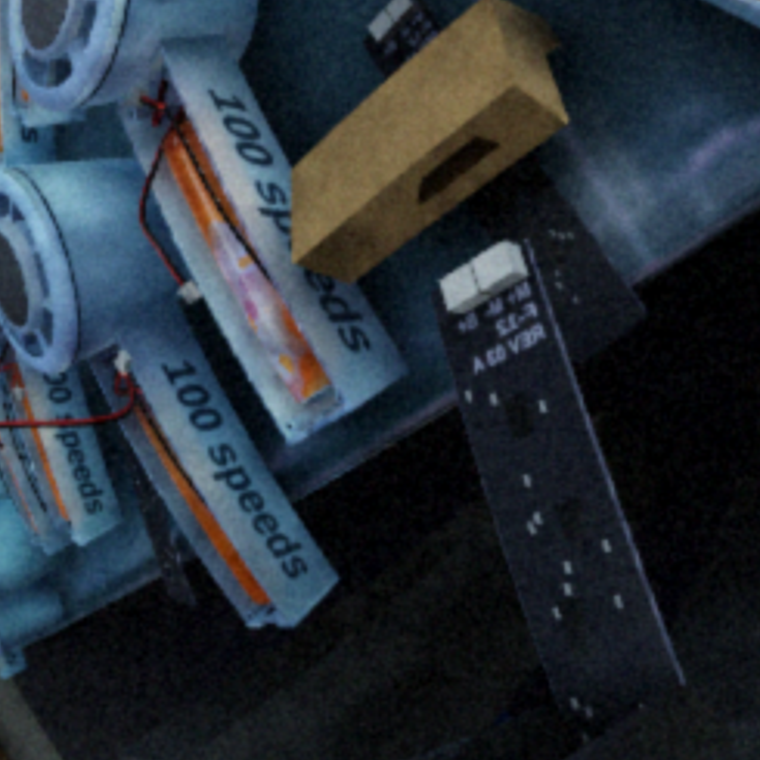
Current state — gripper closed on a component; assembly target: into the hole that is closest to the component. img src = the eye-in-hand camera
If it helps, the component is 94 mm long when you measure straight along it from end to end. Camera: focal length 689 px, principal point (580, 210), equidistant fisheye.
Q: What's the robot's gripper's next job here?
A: Swing the component's rear end 4° left and 8° closer to the camera, pivoting on its leading end. Move the component 6.0 mm farther from the camera. Then push it straight in.
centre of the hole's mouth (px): (449, 170)
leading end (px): (468, 264)
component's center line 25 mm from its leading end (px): (515, 422)
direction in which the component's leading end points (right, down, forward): [-0.32, -0.84, 0.43]
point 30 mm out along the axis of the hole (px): (480, 317)
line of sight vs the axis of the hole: 49°
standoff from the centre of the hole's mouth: 23.9 mm
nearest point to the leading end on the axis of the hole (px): (472, 284)
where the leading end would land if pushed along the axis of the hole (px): (444, 148)
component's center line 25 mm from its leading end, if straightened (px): (503, 419)
